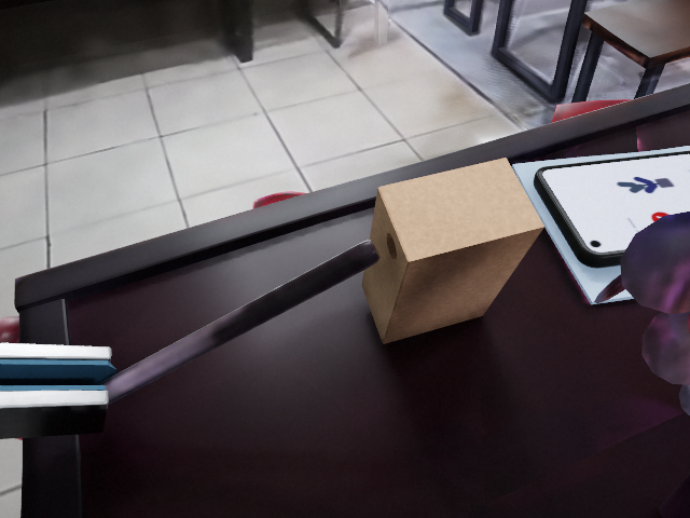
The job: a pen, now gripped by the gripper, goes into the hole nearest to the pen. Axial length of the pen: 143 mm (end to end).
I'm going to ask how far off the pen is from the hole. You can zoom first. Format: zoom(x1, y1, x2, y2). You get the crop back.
zoom(290, 180, 410, 300)
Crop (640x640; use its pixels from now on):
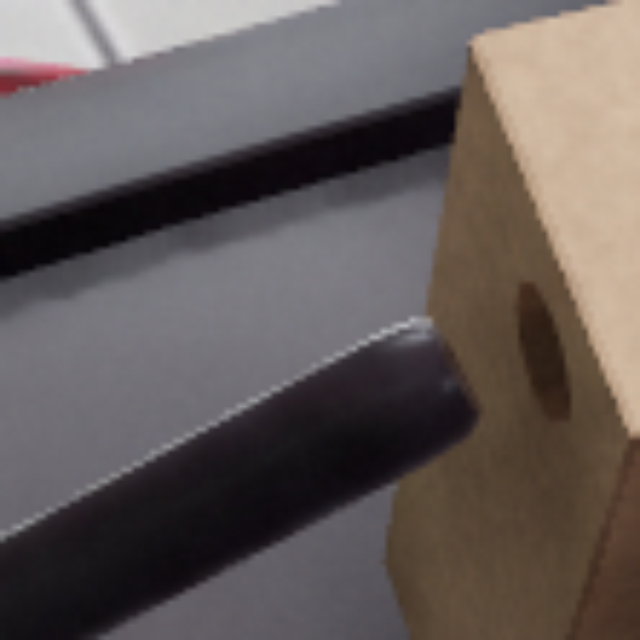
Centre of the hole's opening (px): (542, 355)
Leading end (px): (456, 369)
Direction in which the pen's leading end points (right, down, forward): [0.87, -0.46, -0.16]
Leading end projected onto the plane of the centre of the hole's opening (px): (543, 348)
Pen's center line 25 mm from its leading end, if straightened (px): (78, 465)
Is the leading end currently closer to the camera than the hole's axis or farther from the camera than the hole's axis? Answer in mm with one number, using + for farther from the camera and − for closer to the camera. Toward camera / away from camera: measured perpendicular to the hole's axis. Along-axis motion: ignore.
-0.5
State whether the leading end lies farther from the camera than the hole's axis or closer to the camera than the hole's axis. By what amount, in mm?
Closer, 0.5 mm
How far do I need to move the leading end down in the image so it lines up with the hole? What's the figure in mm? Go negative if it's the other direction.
0.5
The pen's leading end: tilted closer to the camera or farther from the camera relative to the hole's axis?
Closer
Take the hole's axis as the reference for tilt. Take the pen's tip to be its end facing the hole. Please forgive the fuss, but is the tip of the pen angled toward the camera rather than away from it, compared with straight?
Yes
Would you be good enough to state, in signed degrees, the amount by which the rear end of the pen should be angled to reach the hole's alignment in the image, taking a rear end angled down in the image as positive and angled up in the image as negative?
-14°
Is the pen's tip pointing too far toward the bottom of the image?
No
